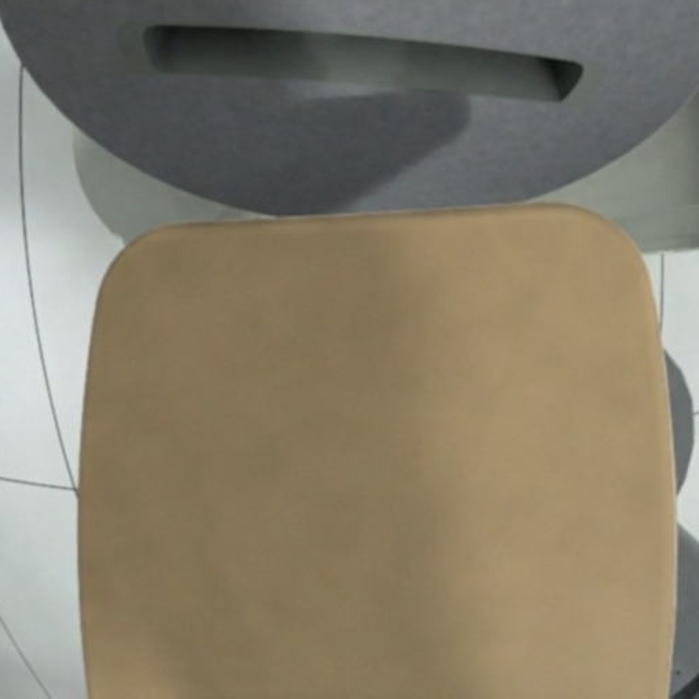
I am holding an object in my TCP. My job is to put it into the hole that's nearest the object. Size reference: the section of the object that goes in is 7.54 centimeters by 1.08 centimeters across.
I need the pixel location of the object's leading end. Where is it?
[356, 221]

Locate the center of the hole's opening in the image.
[369, 61]

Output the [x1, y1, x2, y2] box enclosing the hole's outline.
[139, 24, 590, 103]

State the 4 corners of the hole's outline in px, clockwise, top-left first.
[139, 24], [590, 63], [564, 103], [152, 71]

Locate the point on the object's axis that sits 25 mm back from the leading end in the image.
[355, 410]

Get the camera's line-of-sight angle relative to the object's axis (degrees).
68

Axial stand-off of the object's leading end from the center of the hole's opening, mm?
29.1 mm

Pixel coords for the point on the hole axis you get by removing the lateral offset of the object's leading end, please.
[369, 222]

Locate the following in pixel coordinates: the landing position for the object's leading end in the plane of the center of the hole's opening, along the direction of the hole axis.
[359, 60]

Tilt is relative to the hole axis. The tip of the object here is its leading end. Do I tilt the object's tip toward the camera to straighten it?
No.

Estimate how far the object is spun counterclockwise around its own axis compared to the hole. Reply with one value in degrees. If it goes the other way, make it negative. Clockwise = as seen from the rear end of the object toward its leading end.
16

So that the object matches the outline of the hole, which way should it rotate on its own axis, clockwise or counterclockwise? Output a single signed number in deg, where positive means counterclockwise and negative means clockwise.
-16

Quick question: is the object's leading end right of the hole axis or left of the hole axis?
Left

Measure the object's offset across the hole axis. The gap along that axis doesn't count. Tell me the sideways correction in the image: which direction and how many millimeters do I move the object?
Right, 1.7 mm

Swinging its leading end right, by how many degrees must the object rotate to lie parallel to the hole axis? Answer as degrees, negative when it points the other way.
0
